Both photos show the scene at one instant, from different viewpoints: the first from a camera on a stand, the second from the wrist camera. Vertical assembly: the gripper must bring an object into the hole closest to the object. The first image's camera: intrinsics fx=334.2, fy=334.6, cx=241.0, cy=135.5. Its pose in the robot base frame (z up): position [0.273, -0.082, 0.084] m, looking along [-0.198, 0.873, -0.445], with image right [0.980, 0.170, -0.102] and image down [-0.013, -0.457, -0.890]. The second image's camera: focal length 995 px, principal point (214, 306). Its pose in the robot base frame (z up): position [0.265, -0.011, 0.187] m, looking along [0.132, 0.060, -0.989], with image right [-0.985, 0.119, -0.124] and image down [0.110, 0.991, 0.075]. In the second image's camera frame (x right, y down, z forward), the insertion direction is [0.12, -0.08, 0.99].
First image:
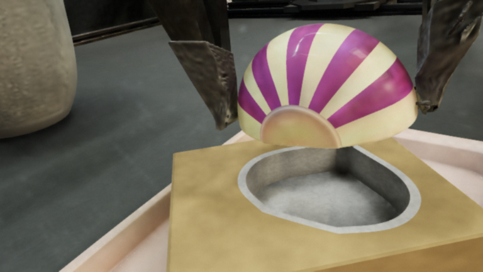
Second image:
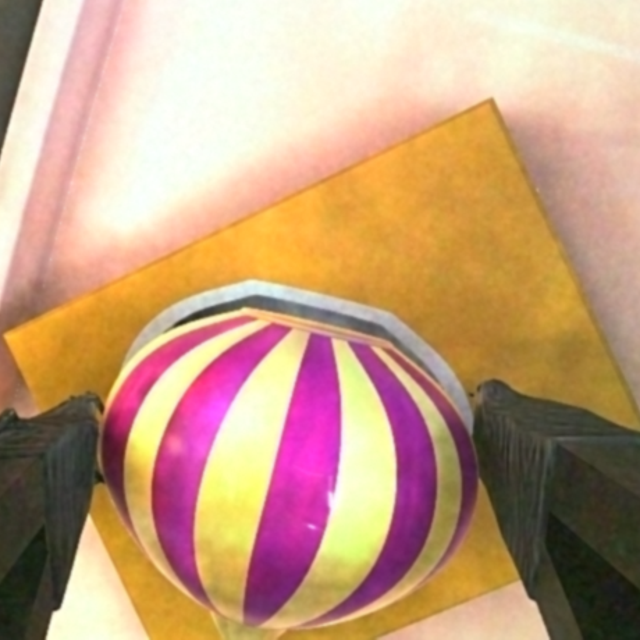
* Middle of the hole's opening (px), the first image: (322, 180)
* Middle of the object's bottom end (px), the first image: (321, 116)
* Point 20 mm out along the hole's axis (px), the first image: (322, 131)
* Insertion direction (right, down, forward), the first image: [0.10, 0.89, 0.45]
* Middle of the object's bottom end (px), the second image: (283, 461)
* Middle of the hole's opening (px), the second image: (289, 430)
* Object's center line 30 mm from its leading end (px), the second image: (298, 510)
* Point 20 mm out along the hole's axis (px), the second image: (283, 455)
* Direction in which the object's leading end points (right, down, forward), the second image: [0.01, -0.05, 1.00]
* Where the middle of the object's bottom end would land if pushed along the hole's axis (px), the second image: (291, 428)
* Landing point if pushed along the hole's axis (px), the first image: (321, 180)

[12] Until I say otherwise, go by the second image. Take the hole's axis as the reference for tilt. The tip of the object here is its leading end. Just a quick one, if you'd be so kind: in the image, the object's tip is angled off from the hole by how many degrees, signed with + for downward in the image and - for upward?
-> +2°

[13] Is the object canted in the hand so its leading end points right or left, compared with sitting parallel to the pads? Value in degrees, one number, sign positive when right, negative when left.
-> 0

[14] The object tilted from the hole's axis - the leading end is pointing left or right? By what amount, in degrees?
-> Left, 7°
